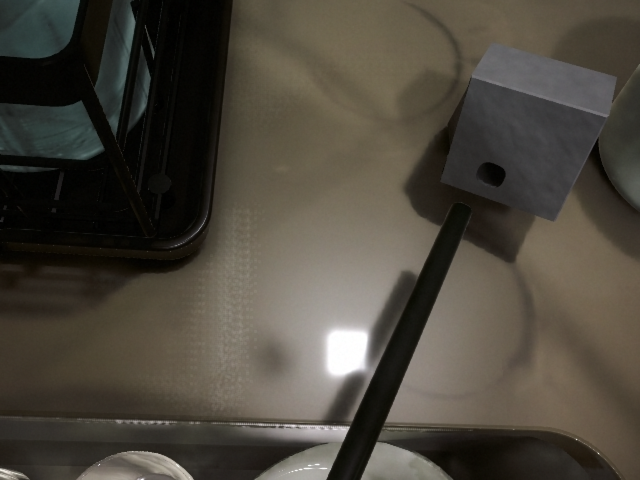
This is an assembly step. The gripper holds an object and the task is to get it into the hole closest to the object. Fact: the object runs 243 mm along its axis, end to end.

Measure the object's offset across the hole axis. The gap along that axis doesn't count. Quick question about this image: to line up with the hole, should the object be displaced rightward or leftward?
It should be displaced rightward.
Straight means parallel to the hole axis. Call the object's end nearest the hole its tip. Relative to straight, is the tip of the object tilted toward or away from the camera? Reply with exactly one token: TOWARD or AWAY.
TOWARD
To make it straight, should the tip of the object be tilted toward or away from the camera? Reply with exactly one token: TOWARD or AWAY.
AWAY
